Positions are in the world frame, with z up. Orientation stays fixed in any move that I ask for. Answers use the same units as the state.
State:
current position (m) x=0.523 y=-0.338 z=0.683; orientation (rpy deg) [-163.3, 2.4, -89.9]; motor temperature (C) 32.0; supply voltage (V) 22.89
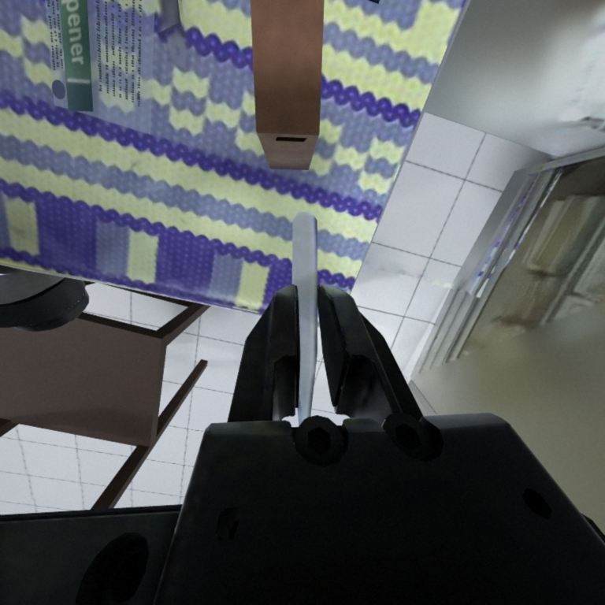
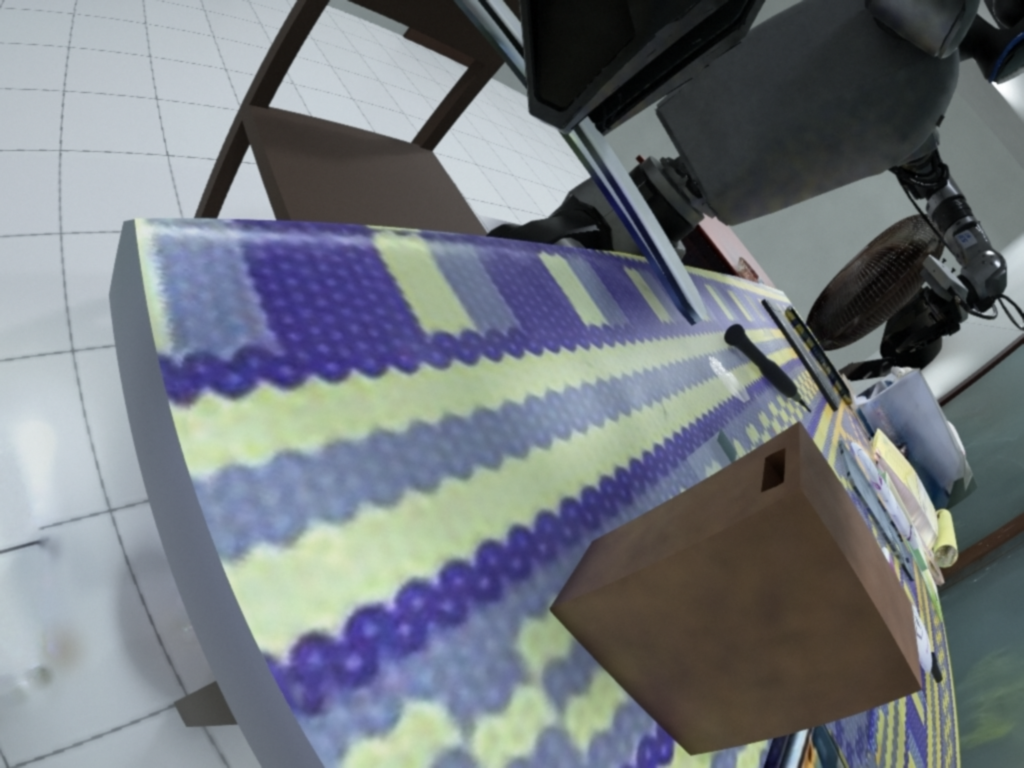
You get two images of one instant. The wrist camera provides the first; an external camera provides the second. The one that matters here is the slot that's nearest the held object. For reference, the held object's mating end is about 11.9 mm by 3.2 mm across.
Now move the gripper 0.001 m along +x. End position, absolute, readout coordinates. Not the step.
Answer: x=0.524 y=-0.338 z=0.683
